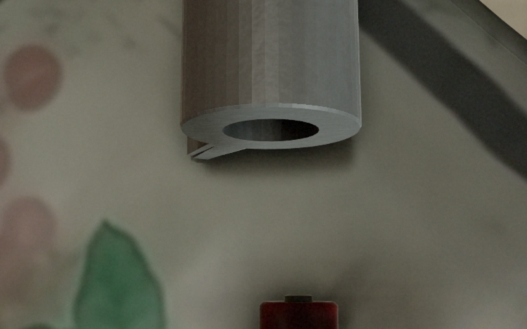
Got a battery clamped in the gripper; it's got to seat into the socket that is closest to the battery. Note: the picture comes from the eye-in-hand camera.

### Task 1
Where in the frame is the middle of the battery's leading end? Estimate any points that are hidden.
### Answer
(298, 294)
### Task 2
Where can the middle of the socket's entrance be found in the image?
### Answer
(270, 131)
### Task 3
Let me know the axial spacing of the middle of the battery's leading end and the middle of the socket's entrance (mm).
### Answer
29.9 mm
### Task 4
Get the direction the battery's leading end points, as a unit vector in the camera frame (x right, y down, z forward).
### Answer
[0.00, -0.98, 0.18]
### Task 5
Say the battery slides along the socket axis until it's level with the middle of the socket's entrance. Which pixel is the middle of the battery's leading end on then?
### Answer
(296, 132)
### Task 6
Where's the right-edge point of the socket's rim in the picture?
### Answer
(319, 130)
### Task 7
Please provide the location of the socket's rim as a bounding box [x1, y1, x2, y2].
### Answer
[222, 118, 318, 141]
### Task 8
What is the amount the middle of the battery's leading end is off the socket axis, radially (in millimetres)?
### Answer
5.0 mm
